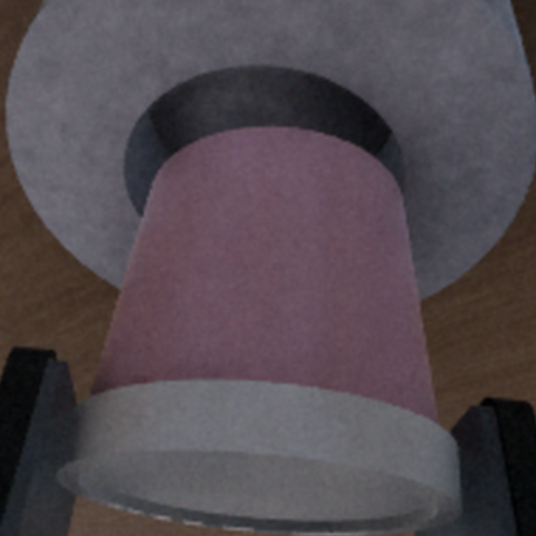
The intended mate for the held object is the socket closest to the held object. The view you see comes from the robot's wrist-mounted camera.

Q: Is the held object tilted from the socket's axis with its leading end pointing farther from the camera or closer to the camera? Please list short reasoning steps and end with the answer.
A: If it were straight, the held object would be seen about 45° from end-on
It's seen about 55° from end-on
Its rear end leans 55 - 45 = 10° farther from the camera, so its leading end points closer to the camera
So: Closer
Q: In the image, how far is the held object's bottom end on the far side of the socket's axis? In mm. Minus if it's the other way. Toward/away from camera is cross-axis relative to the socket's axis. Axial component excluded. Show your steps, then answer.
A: Leading end at (274, 214), socket at (261, 190)
Gap along the axis ≈ 4.8 mm
Pushed straight in, it lands at (275, 195)
Its miss has a component of 3.7 px farther from the camera
Scale that way ≈ 4.09 px/mm
Offset = 3.7 / 4.09 = 0.9 mm
So: 0.9
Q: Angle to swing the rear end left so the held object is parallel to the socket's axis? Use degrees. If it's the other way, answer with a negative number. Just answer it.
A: 1
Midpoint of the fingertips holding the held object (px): (259, 415)
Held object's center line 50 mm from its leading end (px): (254, 503)
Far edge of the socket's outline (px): (254, 277)
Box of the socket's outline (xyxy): [123, 66, 405, 278]
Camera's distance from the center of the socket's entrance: 11.9 cm
